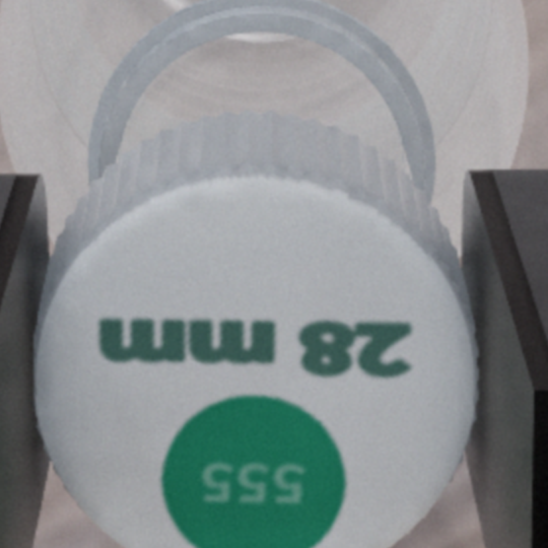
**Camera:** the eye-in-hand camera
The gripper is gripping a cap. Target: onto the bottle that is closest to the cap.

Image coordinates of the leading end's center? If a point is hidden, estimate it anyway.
[254, 314]

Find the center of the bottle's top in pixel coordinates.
[261, 208]

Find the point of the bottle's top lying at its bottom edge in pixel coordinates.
[261, 360]

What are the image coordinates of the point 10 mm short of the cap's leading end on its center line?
[254, 365]

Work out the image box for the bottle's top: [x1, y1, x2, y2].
[109, 56, 415, 358]

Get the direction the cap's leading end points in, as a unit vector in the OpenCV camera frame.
[0.03, -0.16, 0.99]

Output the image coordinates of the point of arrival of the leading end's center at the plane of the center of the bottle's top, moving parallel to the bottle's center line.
[253, 227]

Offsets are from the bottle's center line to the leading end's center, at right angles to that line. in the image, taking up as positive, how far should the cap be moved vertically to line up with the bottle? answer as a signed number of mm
+1.7 mm

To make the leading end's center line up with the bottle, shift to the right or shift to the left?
right

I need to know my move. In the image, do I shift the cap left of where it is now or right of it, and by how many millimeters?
Right of it, 0.7 mm

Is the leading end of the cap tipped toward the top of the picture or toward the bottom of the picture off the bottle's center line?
up

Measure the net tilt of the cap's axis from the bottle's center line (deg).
5 deg
